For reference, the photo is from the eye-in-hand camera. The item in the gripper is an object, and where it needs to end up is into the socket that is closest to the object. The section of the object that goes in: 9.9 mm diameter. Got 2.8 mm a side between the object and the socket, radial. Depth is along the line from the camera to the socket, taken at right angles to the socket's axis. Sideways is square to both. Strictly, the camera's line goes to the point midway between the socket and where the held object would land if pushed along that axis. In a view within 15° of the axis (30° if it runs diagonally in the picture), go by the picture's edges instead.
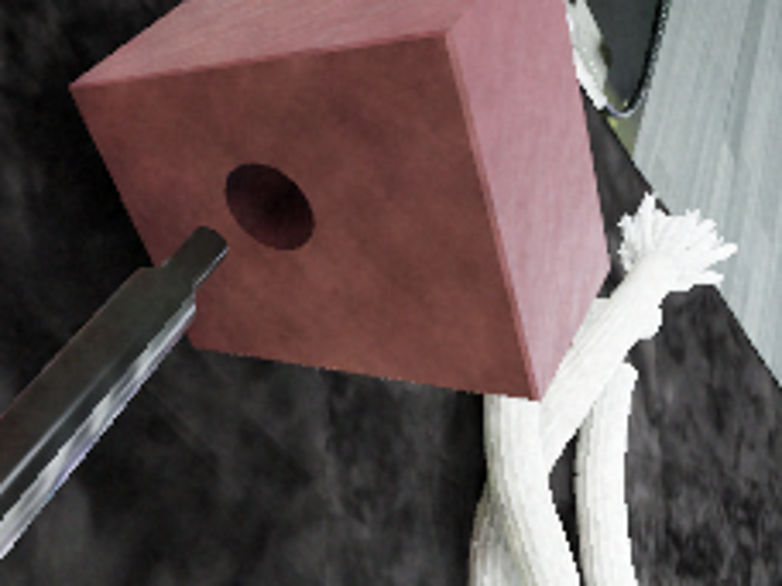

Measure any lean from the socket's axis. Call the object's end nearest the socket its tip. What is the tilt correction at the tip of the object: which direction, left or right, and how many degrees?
Right, 2.3°

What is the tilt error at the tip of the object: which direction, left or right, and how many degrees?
Left, 2.3°

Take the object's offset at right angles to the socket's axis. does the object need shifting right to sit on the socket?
yes

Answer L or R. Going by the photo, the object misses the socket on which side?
L

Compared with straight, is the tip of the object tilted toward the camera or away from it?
The tip is tilted 7.0° away from the camera.

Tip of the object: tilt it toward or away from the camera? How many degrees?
Toward, 7.0°

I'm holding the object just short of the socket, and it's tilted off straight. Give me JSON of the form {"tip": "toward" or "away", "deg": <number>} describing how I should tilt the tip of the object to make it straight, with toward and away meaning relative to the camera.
{"tip": "toward", "deg": 7.0}
